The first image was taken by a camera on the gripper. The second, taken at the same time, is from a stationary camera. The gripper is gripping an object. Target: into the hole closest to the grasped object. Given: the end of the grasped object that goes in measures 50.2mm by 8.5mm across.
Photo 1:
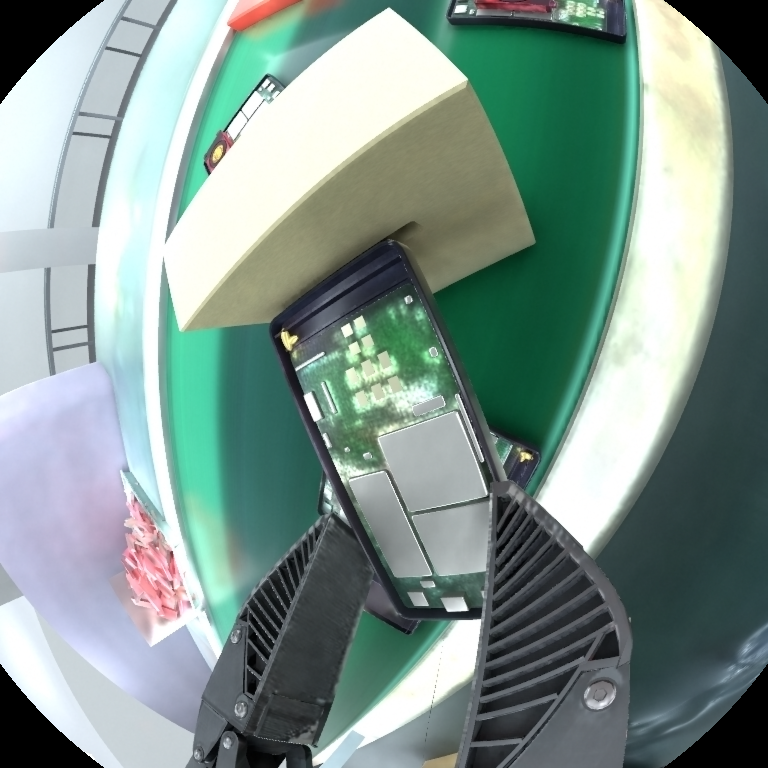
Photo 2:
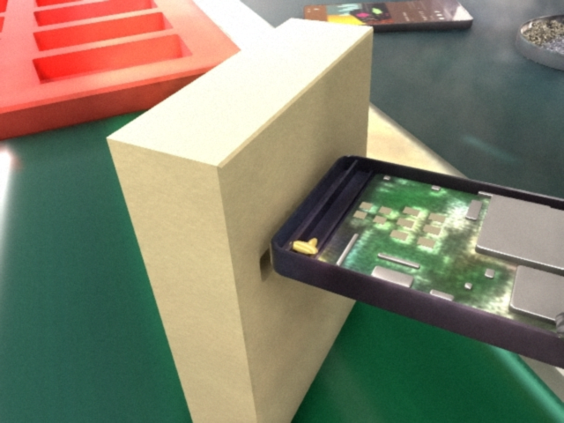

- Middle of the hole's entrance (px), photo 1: (348, 270)
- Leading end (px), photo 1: (328, 283)
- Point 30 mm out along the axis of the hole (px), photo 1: (387, 363)
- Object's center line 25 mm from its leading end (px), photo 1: (362, 365)
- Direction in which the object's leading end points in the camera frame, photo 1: [-0.39, -0.92, 0.01]
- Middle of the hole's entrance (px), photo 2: (304, 216)
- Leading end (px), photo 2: (307, 205)
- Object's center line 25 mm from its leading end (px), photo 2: (397, 228)
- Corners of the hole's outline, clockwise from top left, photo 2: (338, 159), (338, 183), (262, 285), (259, 259)
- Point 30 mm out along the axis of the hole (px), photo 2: (405, 244)
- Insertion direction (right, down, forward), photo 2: [-0.88, -0.25, 0.40]
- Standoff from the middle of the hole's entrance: 3.0 mm
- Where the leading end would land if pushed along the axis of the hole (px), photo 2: (298, 202)
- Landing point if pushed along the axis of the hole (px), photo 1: (324, 274)

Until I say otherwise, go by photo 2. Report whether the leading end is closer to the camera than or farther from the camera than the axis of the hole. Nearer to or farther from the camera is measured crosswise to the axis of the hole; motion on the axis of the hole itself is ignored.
Closer

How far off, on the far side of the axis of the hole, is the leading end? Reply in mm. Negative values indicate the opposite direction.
-7.3

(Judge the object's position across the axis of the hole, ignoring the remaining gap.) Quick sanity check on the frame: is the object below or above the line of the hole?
Above

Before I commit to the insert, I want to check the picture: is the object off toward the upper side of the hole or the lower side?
It's off toward the upper side in the picture.

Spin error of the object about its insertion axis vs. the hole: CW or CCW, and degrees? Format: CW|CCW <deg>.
CW 2
